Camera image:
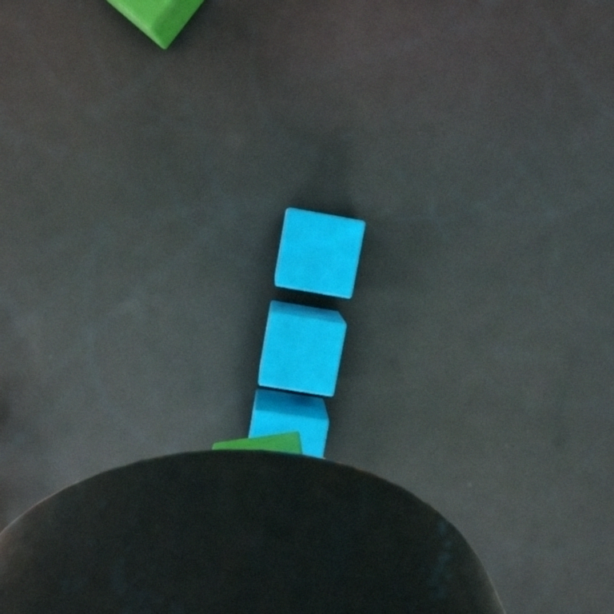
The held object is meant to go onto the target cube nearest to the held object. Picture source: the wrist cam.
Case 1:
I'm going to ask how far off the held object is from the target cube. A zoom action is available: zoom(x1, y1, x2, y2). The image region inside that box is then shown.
zoom(180, 290, 410, 520)
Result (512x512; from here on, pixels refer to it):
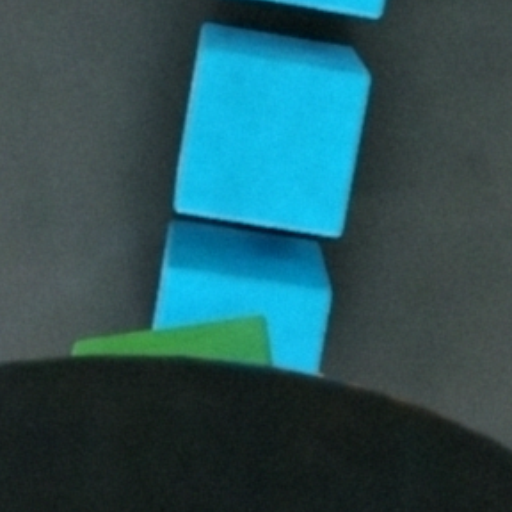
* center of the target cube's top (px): (236, 357)
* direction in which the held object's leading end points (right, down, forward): [-0.05, -0.13, 0.99]

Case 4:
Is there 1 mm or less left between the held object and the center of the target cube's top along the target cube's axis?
no
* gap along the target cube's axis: 31 mm
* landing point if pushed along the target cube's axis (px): (187, 344)
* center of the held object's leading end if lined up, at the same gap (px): (239, 431)

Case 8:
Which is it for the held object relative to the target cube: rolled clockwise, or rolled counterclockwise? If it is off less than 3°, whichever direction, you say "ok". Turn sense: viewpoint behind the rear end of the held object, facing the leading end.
counterclockwise

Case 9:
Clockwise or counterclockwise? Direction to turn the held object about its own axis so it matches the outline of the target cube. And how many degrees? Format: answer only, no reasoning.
17° clockwise

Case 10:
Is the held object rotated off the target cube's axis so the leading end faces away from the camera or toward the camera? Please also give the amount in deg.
1° away

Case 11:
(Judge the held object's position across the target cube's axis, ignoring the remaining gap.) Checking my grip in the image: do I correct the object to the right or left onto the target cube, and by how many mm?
Right, 9 mm

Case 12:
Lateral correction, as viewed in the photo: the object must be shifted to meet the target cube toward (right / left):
Right
